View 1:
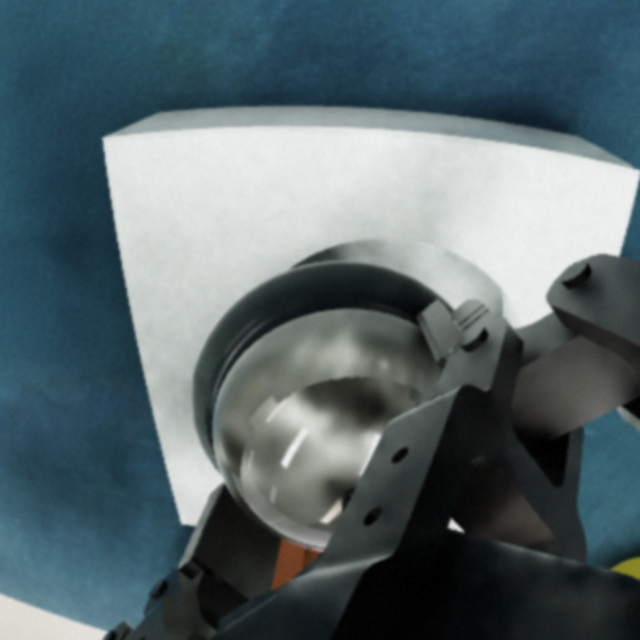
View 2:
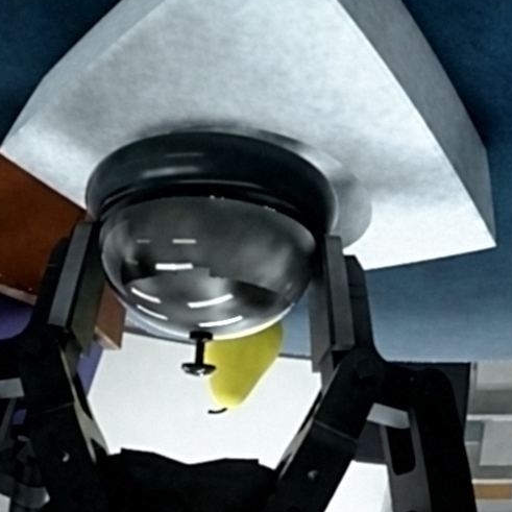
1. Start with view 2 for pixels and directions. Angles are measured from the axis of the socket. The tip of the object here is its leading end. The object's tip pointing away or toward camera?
away
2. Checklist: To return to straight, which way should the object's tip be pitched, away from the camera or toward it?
The tip should be pitched 2° toward the camera.
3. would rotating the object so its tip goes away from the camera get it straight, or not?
no
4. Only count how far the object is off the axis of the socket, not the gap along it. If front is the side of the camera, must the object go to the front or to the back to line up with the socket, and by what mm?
To the back, 4.7 mm.
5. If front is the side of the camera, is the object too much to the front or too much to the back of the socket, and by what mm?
Too much to the front, 4.7 mm.
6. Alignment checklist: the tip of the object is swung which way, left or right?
left
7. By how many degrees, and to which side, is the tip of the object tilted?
11° to the left
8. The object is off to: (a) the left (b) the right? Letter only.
a
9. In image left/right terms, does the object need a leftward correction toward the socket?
No
